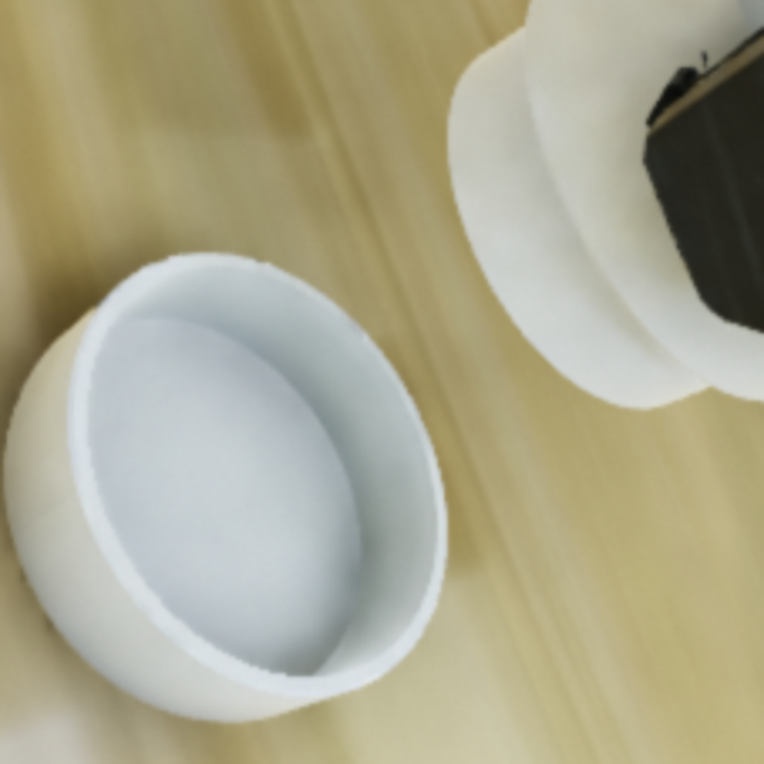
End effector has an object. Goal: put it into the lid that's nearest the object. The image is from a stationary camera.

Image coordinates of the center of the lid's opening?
(278, 462)
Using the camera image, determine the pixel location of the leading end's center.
(591, 219)
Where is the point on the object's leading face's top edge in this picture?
(499, 46)
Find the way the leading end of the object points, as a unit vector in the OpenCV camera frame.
[-0.74, 0.34, 0.58]
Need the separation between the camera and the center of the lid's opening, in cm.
8.6 cm
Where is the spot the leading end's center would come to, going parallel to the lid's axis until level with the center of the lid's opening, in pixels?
(395, 339)
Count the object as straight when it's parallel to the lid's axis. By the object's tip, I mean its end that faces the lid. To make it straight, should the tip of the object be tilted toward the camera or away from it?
The tip should be tilted 4° toward the camera.
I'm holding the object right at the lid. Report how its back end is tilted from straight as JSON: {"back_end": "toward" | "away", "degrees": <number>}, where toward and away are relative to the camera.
{"back_end": "toward", "degrees": 4}
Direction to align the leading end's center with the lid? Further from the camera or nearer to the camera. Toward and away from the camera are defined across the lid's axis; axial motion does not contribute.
Nearer
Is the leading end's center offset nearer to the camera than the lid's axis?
No
